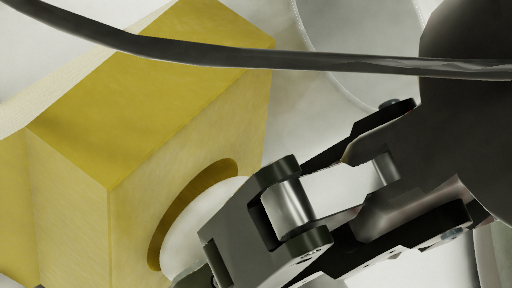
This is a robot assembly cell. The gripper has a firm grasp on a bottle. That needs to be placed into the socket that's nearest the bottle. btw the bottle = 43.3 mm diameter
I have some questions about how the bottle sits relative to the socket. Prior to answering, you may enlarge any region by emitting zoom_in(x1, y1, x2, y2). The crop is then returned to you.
zoom_in(70, 38, 320, 288)
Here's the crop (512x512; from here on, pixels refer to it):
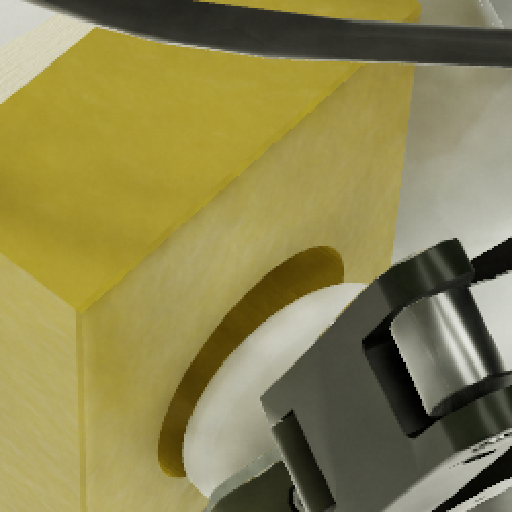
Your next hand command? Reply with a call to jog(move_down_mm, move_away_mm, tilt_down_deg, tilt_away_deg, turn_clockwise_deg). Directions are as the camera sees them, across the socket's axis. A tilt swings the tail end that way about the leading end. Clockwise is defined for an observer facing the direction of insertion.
jog(0.3, -0.6, -7, 9, 0)
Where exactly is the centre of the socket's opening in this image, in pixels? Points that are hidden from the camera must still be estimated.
(252, 362)
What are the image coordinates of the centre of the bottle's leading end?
(288, 387)
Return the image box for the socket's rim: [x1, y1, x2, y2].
[157, 245, 343, 477]
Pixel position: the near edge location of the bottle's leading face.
(236, 344)
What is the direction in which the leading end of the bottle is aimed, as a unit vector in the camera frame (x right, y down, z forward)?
[-0.64, -0.60, 0.49]
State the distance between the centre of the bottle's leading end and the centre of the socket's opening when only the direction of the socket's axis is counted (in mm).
7 mm
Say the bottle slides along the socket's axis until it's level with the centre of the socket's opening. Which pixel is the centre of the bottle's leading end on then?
(254, 361)
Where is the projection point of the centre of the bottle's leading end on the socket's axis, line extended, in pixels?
(286, 388)
